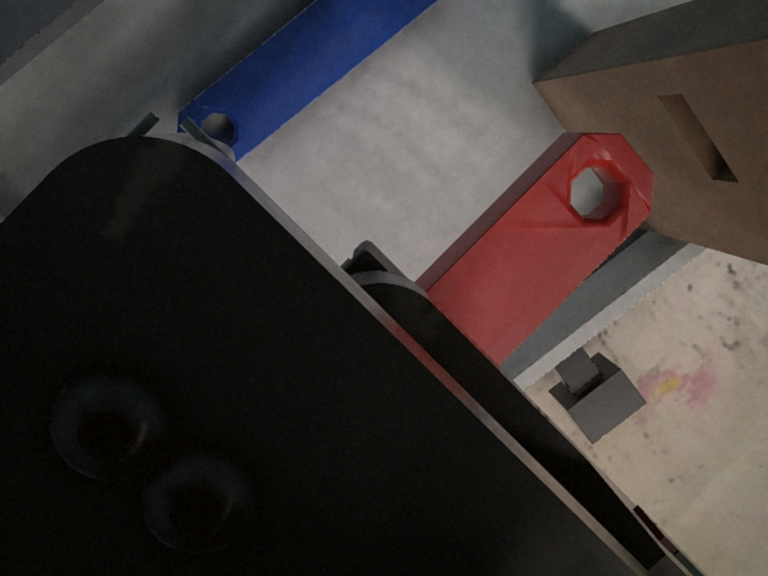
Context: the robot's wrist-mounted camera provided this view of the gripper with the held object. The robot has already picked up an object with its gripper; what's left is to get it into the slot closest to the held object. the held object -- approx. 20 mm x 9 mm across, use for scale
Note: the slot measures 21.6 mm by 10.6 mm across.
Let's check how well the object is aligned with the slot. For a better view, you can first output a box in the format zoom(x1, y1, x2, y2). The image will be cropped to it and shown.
zoom(338, 0, 768, 430)
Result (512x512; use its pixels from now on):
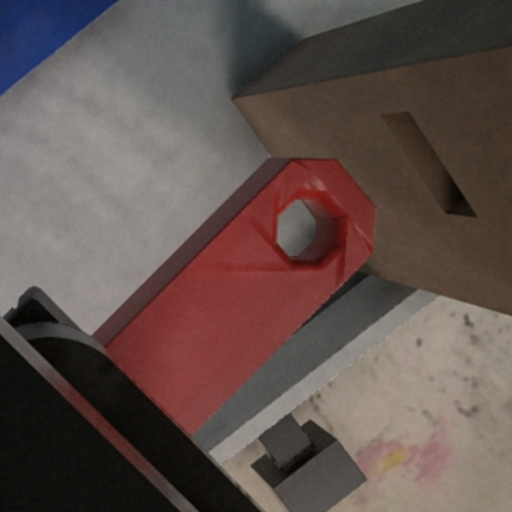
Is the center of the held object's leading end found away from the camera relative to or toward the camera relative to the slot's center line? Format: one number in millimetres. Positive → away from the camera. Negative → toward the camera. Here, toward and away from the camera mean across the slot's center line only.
-15
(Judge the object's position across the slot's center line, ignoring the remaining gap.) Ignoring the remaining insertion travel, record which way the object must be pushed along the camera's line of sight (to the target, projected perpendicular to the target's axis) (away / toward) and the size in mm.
Away, 15 mm
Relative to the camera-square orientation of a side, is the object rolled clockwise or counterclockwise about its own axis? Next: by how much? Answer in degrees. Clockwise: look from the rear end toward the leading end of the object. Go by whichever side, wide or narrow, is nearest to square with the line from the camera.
21.1° clockwise
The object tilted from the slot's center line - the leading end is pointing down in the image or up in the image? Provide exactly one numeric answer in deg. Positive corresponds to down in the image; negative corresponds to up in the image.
-6.9
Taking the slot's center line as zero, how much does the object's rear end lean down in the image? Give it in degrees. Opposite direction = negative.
6.9
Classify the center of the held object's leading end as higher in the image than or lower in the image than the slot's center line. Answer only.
Higher
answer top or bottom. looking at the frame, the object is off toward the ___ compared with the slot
top
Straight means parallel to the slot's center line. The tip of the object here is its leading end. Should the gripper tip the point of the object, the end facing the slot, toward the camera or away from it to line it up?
Toward the camera
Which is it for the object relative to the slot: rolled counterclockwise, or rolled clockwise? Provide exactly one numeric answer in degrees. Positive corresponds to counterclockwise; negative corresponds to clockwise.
-2.9
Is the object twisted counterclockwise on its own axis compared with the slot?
No
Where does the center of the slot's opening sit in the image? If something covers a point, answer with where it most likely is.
[428, 165]
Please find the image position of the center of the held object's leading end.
[342, 182]
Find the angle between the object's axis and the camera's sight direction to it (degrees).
71.4
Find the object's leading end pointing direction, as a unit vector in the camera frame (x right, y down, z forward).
[0.71, -0.71, 0.00]
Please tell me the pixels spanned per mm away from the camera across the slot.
2.3
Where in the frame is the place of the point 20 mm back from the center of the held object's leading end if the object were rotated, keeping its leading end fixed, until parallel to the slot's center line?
[239, 263]
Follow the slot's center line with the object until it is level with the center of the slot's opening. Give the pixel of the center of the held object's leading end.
[432, 111]
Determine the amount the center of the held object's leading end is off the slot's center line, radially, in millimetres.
16
